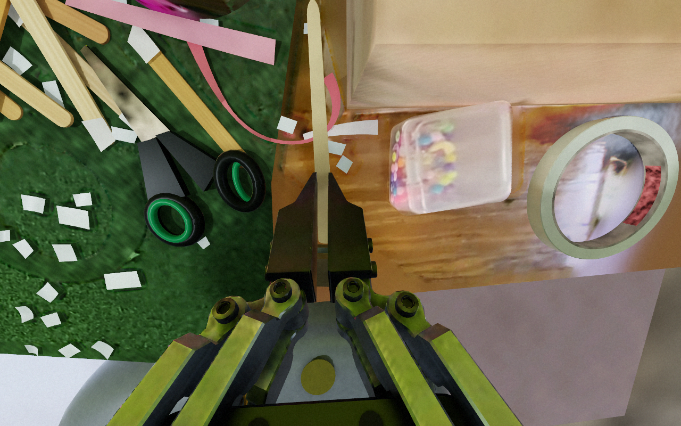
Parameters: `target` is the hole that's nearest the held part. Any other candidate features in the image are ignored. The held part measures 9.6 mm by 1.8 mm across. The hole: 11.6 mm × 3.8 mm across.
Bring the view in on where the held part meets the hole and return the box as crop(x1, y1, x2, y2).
crop(270, 170, 370, 270)
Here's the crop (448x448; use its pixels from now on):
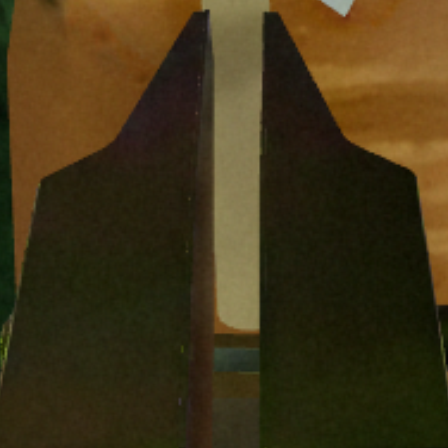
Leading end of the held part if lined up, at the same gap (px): (221,345)
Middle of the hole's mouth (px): (223,359)
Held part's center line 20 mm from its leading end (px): (247,214)
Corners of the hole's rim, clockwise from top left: (182,347), (266,349), (264,371), (179,369)
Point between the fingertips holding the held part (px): (236,13)
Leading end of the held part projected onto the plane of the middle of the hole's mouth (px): (254,340)
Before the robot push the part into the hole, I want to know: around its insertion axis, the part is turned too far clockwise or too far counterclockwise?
Too far counterclockwise
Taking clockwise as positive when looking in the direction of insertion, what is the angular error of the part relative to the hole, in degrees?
-8.8°
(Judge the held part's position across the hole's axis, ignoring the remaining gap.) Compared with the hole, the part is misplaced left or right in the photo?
Right
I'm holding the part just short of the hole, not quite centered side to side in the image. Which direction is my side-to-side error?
Rightward.
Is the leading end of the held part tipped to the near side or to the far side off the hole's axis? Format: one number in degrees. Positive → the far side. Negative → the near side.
-5.4
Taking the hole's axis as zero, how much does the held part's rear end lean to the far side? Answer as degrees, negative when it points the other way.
5.4
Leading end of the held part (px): (254,326)
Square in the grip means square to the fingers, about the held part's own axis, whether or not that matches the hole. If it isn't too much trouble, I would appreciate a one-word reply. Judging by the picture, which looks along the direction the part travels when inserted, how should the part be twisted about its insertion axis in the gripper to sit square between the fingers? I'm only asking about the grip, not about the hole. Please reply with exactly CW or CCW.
CW
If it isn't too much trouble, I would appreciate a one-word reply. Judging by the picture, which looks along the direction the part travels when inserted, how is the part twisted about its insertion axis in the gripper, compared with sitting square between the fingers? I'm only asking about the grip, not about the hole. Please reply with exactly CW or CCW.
CCW
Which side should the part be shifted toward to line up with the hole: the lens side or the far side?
the lens side
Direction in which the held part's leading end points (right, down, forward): [0.00, 0.78, 0.63]
